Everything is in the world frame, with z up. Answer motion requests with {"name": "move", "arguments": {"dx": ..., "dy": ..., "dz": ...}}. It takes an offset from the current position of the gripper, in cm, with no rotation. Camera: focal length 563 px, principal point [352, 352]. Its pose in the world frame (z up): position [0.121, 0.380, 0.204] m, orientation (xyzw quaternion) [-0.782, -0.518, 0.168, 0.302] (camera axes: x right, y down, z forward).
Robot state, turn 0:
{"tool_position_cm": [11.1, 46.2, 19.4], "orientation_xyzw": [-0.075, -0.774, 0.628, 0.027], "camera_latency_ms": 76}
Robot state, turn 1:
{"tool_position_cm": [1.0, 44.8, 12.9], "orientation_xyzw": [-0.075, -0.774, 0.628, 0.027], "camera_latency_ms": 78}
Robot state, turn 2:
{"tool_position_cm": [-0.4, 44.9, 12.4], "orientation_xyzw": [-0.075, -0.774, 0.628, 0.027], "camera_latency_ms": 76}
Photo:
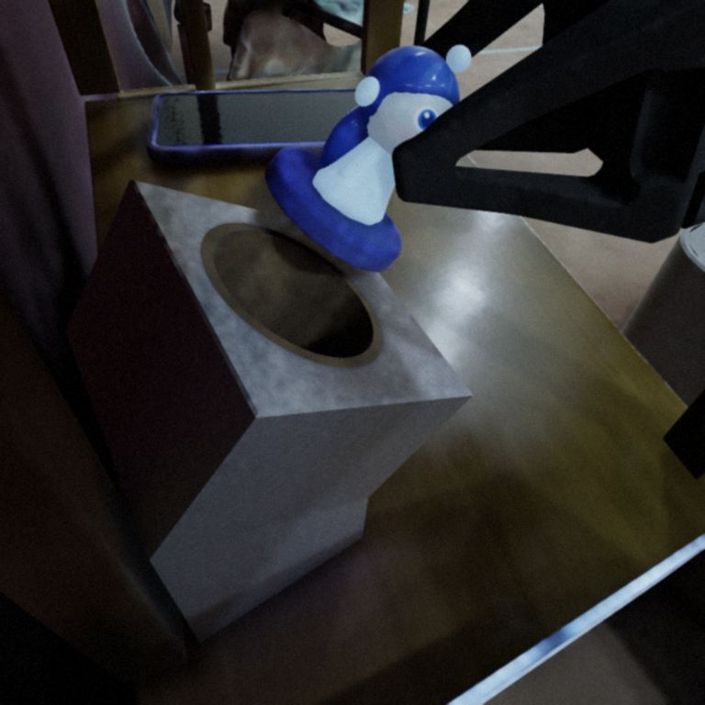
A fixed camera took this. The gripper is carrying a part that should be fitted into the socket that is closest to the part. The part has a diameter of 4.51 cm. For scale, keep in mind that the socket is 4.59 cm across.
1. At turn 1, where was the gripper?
[1.0, 44.8, 12.9]
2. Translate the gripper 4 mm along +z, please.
{"name": "move", "arguments": {"dx": 0.0, "dy": 0.0, "dz": 0.4}}
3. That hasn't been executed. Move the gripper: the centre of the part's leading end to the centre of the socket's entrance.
{"name": "move", "arguments": {"dx": 2.7, "dy": -2.0, "dz": 0.1}}
